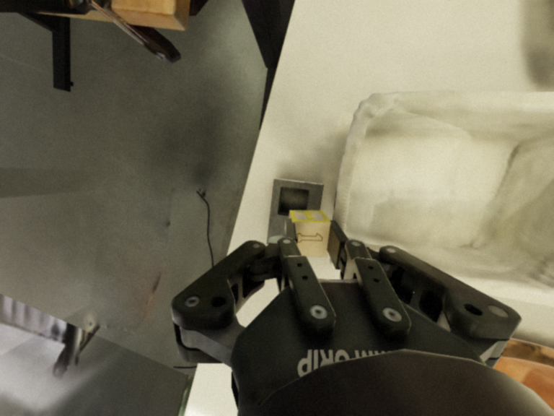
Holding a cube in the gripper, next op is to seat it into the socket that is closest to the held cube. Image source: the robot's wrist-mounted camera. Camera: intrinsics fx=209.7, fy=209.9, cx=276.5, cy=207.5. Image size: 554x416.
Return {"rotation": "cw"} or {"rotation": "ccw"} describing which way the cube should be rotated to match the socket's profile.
{"rotation": "cw"}
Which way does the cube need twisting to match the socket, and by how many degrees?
Clockwise, 5°
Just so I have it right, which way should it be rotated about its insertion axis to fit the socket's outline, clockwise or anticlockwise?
Clockwise
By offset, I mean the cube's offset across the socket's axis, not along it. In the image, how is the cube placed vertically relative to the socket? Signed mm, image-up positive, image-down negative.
-16.5 mm
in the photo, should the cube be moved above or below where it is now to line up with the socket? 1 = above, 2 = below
1
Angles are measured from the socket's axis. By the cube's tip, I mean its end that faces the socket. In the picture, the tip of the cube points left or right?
left
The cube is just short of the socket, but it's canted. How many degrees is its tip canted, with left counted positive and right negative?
+9°
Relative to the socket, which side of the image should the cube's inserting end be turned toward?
Right
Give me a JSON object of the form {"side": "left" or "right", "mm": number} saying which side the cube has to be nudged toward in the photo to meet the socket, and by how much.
{"side": "left", "mm": 14.3}
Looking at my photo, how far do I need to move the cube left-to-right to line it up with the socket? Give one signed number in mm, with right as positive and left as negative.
-14.3 mm
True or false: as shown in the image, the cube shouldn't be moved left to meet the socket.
False
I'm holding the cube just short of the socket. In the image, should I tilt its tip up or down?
Down
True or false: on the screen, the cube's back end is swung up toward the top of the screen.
False
